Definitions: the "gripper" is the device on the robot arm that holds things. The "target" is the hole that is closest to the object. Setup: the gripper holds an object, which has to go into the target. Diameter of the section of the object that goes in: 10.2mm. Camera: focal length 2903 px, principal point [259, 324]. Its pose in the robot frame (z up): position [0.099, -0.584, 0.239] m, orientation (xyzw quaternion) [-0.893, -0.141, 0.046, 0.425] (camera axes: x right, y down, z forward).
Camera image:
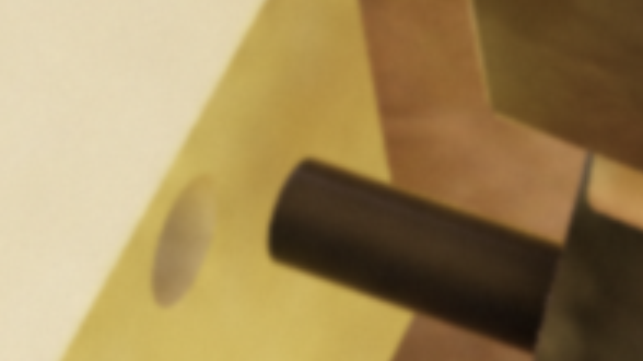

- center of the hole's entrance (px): [185, 241]
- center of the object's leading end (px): [288, 208]
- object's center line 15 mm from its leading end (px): [442, 262]
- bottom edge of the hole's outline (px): [162, 308]
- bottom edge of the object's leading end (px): [269, 262]
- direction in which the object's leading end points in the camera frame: [-0.90, -0.33, 0.29]
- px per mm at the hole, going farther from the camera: 4.0
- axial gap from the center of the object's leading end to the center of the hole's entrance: 8 mm
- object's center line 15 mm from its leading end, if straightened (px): [441, 259]
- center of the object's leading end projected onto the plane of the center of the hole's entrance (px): [211, 182]

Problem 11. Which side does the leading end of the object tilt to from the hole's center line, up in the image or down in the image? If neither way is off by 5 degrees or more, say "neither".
neither

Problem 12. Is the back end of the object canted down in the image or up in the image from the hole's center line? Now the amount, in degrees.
1 degree down

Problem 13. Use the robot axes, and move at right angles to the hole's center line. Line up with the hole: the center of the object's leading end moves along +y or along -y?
-y

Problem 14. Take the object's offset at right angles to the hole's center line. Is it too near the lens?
No

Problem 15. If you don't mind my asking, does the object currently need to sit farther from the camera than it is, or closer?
closer

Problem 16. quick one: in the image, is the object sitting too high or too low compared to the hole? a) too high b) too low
a

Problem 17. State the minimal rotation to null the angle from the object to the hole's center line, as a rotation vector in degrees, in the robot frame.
[0, -2, -1]

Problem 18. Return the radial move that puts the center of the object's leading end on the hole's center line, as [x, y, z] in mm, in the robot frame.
[-0.8, -4.8, -3.5]
